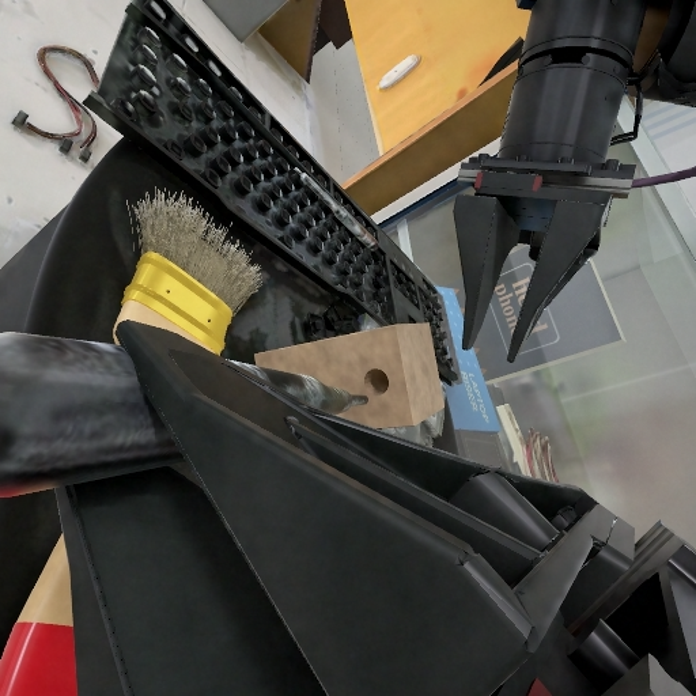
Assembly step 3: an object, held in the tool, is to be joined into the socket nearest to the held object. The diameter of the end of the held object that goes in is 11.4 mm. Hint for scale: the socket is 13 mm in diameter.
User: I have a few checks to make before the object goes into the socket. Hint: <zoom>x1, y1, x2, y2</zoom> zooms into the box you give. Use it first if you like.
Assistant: <zoom>290, 330, 430, 470</zoom>
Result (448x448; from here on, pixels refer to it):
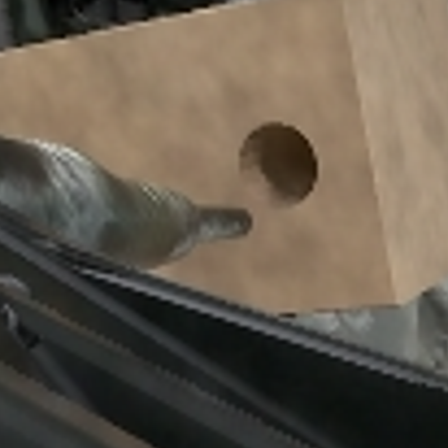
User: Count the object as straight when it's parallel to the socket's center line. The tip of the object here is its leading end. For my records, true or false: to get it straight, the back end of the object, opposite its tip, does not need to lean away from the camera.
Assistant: False
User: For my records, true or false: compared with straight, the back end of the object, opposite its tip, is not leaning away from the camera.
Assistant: True
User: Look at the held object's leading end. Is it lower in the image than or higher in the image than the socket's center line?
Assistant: Lower
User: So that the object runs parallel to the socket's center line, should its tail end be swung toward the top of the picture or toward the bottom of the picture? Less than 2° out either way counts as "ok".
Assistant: Down
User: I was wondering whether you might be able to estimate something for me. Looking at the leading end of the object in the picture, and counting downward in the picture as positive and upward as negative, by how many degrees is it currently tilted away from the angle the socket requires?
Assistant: +7°
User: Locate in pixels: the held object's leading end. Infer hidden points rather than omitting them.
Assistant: [237, 222]
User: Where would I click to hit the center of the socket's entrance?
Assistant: [277, 166]
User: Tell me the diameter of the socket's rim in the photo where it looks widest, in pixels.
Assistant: 87 px
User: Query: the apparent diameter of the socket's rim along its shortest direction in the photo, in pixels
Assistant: 78 px
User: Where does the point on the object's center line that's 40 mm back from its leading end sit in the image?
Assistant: [102, 228]
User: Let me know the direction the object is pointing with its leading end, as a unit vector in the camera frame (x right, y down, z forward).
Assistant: [0.41, 0.09, 0.91]
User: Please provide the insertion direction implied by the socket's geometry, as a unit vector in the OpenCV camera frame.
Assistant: [0.48, -0.07, 0.87]
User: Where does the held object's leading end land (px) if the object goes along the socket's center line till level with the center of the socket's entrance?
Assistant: [282, 206]
